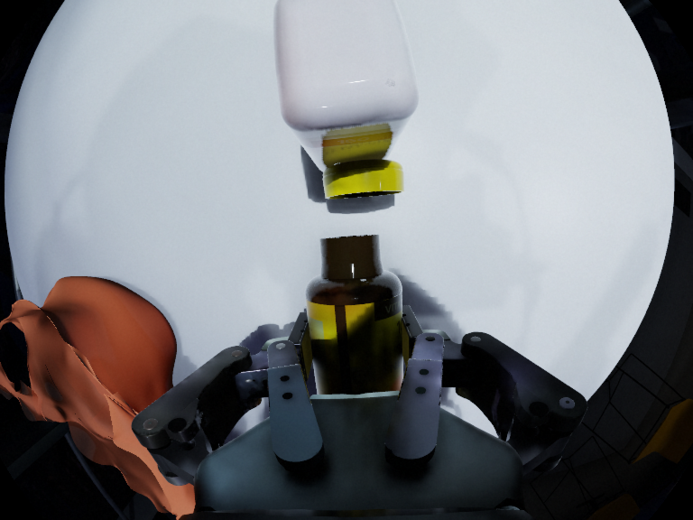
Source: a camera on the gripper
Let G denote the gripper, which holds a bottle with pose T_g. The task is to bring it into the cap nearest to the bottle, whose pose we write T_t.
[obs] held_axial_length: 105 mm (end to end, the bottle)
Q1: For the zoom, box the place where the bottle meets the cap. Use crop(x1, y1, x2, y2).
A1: crop(150, 110, 500, 460)
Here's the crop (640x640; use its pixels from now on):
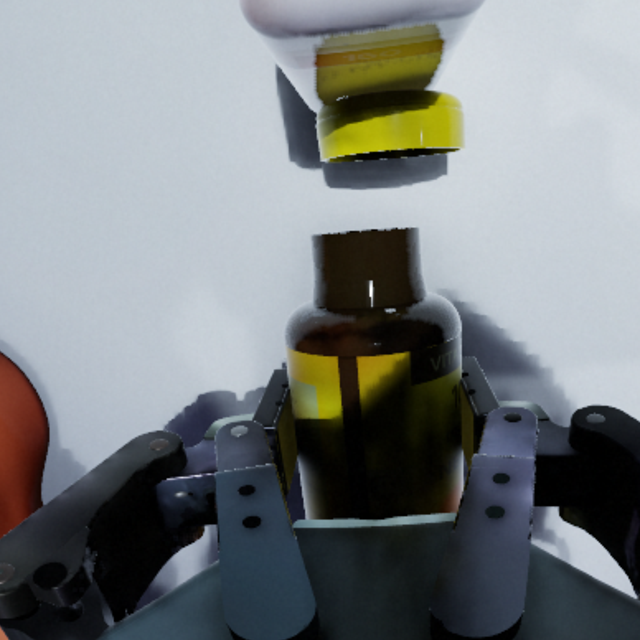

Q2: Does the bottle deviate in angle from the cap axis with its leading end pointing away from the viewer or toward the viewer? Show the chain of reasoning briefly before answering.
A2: If it were straight, the bottle would be seen about 95° from end-on
It's seen about 91° from end-on
Its rear end leans 95 - 91 = 4° toward the viewer, so its leading end points away from the viewer
So: away
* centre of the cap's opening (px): (393, 154)
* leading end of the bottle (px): (364, 230)
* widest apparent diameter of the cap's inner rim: 134 px
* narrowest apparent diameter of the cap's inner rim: 8 px
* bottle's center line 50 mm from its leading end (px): (377, 402)
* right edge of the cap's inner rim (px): (460, 150)
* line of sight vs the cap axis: 87 deg
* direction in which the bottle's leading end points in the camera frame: [-0.07, -0.99, -0.10]
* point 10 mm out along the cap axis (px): (396, 190)
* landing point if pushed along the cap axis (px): (358, 157)
